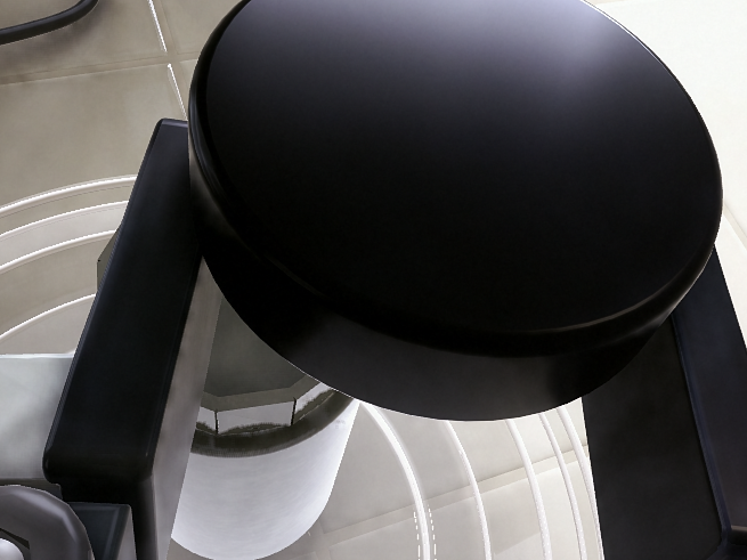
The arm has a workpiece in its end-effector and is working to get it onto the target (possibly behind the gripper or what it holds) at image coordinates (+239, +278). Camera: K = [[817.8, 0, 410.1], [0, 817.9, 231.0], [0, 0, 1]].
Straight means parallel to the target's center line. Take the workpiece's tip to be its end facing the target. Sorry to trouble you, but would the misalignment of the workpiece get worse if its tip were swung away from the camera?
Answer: No
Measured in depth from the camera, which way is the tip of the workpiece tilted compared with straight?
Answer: Toward the camera
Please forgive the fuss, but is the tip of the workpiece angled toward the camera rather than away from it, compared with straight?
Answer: Yes
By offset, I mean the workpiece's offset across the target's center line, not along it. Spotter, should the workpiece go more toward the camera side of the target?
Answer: No
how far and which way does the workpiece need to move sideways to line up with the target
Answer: 20.8 mm left
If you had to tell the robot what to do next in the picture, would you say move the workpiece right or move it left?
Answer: I'd say move it left.
